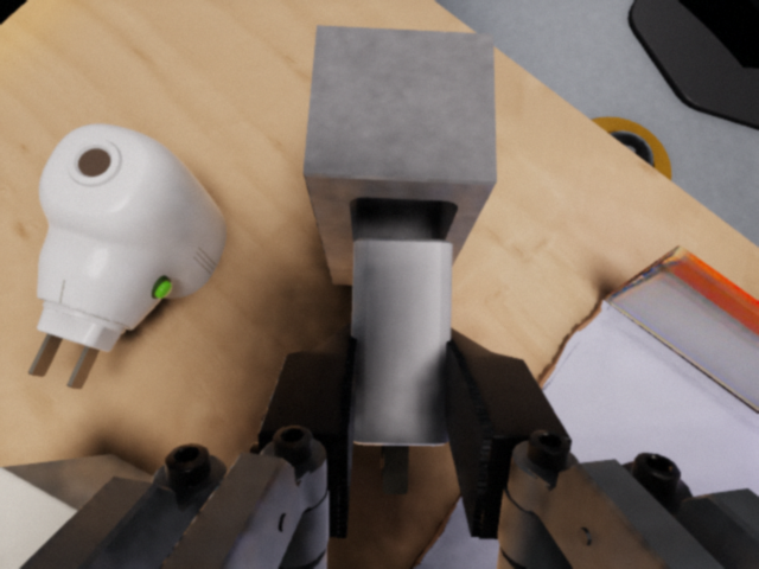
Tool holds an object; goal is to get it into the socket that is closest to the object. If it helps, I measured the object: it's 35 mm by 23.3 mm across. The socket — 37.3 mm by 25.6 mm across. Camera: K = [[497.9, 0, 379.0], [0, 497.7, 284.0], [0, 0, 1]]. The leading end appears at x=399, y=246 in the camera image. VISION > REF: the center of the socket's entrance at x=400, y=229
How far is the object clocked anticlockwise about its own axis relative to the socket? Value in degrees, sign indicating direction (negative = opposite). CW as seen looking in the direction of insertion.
-1
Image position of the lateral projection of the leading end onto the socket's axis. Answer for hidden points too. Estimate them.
x=399, y=244
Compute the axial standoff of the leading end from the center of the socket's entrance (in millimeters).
4.2
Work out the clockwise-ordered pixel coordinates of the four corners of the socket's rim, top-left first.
x=348, y=196, x=460, y=201, x=439, y=255, x=353, y=251
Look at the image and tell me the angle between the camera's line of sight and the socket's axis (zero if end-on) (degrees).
68
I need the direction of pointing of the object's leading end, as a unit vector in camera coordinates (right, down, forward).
[0.02, -1.00, 0.04]
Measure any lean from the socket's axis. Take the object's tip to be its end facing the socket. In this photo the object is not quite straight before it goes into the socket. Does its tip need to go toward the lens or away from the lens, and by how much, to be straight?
Away from the lens, 13°
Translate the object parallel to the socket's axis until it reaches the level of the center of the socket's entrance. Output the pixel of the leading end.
x=399, y=231
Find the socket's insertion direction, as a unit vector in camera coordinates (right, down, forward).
[0.04, -0.96, 0.27]
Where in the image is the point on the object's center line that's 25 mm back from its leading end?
x=396, y=341
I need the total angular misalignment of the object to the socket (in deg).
13
